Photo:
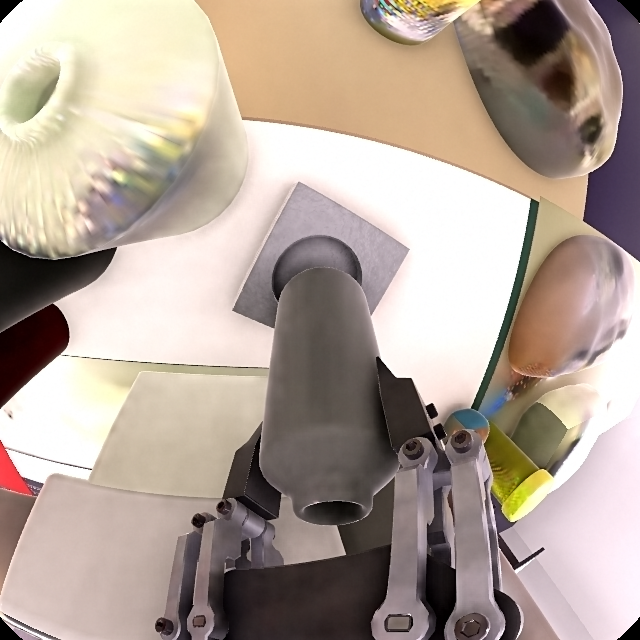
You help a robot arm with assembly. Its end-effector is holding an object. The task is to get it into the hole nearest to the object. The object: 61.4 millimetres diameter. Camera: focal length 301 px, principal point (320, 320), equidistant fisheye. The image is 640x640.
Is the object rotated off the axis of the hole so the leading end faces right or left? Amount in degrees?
Right, 11.4°

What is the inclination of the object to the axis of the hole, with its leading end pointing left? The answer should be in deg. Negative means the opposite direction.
-11.4

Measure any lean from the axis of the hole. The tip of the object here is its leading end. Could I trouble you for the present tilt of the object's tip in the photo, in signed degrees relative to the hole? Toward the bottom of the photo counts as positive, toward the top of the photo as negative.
-8.7°

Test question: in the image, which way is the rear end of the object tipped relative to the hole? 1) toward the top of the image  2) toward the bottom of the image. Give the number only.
2

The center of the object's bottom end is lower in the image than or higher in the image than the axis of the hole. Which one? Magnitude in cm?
Lower, 1.6 cm

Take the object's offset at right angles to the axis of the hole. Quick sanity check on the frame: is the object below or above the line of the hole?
Below

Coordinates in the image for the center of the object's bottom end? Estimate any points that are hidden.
(322, 307)

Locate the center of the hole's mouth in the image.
(318, 281)

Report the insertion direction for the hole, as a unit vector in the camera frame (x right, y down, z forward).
[-0.22, -0.37, 0.91]

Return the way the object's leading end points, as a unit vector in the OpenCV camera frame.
[-0.02, -0.51, 0.86]

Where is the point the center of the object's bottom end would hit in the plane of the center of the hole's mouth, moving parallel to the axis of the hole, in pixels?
(319, 302)

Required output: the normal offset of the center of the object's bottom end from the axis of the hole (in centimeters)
1.6 cm
